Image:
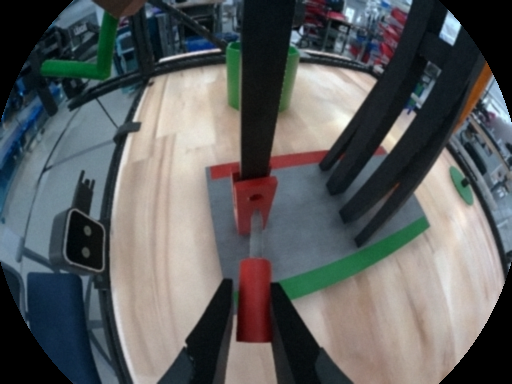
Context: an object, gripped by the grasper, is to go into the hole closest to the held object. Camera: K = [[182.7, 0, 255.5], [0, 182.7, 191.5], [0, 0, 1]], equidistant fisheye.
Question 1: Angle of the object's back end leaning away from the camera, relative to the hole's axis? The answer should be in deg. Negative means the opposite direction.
-17
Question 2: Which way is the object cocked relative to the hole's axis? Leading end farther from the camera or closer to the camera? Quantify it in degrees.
17 degrees farther
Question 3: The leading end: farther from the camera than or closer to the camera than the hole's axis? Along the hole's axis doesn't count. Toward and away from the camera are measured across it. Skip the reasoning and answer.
farther
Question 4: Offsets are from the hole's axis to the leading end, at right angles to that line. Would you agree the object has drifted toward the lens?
No
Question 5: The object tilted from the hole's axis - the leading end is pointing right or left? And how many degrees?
13 degrees right
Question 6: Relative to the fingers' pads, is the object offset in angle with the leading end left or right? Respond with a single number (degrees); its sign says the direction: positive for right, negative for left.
1
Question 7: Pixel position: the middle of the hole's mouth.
[256, 198]
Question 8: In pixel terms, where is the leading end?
[257, 209]
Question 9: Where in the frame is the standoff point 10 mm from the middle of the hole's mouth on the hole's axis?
[260, 214]
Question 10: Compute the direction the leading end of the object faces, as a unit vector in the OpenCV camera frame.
[0.02, -0.70, 0.71]
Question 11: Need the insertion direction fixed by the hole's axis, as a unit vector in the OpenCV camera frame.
[-0.25, -0.83, 0.50]
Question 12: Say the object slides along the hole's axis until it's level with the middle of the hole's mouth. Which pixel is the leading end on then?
[255, 203]
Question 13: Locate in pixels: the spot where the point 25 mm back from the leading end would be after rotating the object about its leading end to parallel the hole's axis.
[269, 251]
